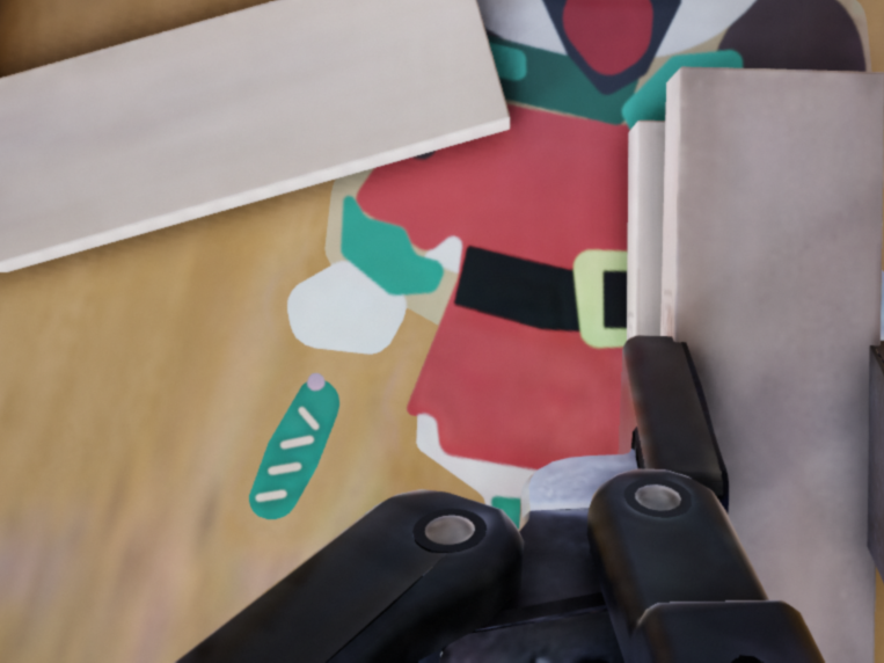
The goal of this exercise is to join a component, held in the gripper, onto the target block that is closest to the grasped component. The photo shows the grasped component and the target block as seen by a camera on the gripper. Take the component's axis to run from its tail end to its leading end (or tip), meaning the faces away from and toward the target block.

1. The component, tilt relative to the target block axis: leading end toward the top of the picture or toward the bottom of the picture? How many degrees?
1 degree up
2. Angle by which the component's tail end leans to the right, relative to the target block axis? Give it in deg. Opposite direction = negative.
0
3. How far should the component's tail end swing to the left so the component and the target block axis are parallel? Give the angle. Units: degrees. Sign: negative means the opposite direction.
0
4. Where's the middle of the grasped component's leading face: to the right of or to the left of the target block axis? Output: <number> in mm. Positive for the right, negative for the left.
2
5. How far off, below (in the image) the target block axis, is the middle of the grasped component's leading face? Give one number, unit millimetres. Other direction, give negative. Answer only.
-3
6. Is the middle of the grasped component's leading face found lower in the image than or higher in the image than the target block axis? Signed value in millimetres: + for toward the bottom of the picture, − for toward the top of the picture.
-3
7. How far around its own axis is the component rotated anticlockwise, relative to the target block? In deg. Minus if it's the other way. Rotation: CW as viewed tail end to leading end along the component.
-1
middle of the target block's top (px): (725, 403)
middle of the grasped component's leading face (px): (754, 386)
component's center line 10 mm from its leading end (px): (769, 394)
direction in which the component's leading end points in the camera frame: [0.00, 0.02, 1.00]
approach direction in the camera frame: [0.00, 0.04, 1.00]
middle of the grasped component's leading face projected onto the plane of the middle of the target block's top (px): (740, 379)
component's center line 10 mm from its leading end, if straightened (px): (769, 392)
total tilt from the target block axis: 1 degree
